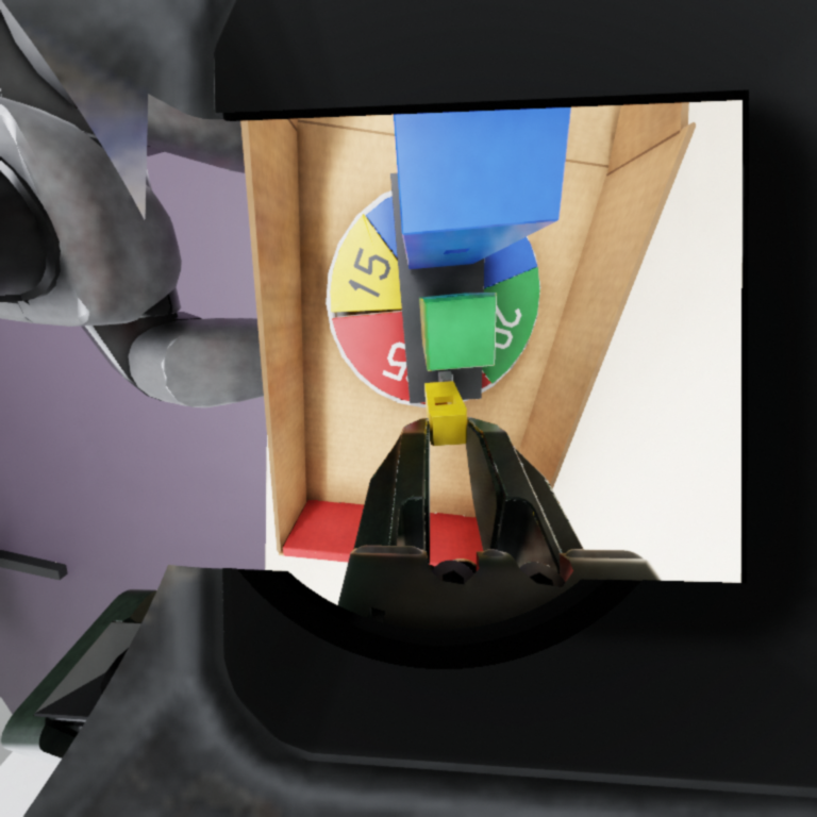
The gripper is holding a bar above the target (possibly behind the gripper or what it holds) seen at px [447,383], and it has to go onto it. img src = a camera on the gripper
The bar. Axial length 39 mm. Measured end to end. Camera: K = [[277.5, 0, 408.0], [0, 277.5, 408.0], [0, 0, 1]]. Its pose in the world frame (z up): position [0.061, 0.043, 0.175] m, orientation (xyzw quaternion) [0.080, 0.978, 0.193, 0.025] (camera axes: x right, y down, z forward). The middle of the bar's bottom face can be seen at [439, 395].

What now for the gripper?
Move the bar 5.3 mm right and 3.5 mm toward the camera. Then push it straight on.
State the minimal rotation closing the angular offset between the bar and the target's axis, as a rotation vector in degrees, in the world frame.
[0, 1, 0]
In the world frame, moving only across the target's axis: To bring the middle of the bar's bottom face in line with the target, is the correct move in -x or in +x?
-x
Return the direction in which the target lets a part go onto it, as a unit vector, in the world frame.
[0.00, 0.00, -1.00]
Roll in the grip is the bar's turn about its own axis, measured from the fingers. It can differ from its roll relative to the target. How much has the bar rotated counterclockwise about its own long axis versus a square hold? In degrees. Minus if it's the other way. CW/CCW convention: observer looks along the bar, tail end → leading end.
2
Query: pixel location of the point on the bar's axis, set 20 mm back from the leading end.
[443, 411]
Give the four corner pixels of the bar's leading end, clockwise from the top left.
[424, 383], [453, 380], [454, 407], [426, 409]
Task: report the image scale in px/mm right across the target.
2.0
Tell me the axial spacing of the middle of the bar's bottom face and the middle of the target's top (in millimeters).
3.4
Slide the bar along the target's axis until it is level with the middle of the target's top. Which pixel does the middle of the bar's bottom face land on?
[438, 393]
